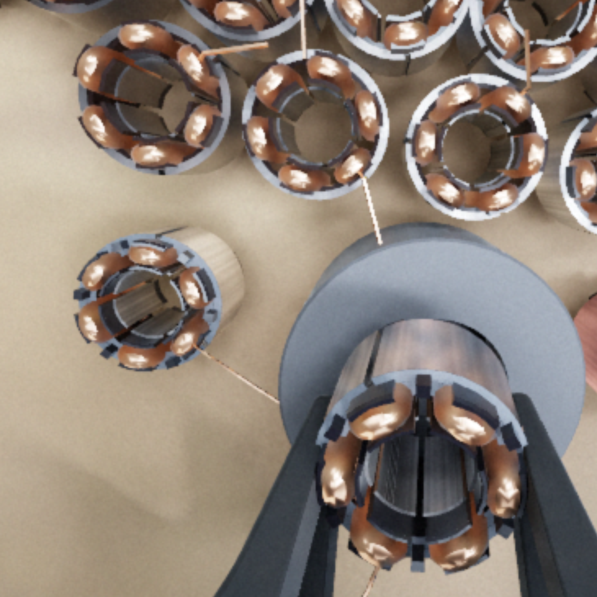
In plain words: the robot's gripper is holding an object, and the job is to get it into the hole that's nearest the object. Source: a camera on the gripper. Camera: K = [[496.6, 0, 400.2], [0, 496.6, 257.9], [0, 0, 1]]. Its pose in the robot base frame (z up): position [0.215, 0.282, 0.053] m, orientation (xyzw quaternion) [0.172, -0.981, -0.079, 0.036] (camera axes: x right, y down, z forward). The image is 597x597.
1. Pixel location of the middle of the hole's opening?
(434, 391)
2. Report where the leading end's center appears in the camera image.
(423, 388)
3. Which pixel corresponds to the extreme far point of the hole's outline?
(449, 459)
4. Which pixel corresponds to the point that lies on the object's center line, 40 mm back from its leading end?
(419, 519)
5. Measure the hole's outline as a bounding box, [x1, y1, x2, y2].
[358, 319, 508, 460]
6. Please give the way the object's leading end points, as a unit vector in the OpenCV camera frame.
[0.06, -0.24, 0.97]
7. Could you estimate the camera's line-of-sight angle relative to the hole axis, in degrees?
25°
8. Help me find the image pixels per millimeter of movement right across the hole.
3.9
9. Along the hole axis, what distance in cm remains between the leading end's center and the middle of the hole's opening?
1.21 cm
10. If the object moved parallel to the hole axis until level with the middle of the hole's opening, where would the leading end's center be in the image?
(419, 368)
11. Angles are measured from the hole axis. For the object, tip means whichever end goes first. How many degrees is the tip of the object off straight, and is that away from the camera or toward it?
3°, toward the camera
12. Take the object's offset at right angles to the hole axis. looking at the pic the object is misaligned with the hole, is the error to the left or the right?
to the left
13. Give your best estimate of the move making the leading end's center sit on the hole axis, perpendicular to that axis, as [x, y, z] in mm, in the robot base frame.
[-5.9, 4.7, 0.0]
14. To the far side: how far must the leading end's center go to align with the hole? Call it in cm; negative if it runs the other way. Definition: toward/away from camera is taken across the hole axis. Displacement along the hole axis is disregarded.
0.72
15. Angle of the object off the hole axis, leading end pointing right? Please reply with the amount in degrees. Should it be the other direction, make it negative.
7
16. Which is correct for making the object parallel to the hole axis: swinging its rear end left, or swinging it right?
right
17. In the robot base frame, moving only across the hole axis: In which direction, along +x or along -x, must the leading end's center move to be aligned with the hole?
-x
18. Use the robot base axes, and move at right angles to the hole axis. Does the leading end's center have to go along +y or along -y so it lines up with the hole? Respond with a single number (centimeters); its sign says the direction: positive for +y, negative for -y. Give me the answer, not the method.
0.47
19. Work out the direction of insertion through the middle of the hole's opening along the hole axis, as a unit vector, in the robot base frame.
[0.00, 0.00, -1.00]
